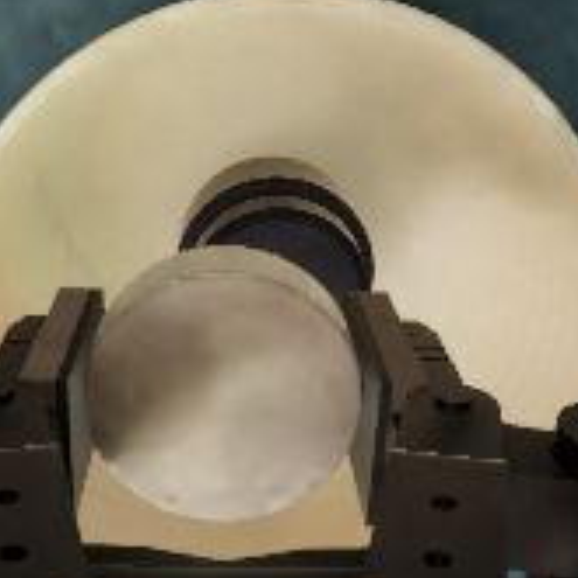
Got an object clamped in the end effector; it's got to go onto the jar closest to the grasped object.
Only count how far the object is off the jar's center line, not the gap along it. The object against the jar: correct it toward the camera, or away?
away
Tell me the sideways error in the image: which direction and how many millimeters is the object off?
Left, 10.3 mm
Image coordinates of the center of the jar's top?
[279, 299]
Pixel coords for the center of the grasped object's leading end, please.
[223, 368]
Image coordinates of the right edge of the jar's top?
[369, 290]
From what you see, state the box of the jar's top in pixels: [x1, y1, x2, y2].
[187, 213, 367, 379]
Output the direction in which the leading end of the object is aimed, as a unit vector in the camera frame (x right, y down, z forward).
[0.06, -0.27, 0.96]
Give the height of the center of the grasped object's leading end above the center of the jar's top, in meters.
0.0342 m
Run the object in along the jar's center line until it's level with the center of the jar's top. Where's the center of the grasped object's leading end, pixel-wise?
[222, 286]
